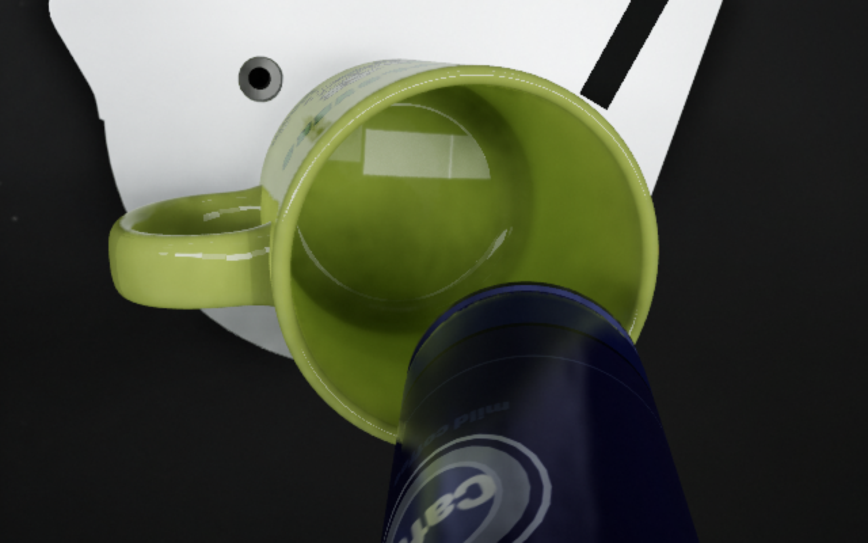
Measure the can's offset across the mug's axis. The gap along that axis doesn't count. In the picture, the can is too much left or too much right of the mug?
Too much right
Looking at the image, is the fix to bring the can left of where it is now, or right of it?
The fix is to bring it left.
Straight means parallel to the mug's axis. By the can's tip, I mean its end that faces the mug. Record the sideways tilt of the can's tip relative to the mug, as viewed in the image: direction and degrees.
Right, 14.1°
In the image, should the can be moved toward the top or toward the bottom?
Top
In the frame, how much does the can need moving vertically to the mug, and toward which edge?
24.2 mm, toward the top edge
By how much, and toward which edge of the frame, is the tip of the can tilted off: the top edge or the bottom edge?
8.4° toward the top edge
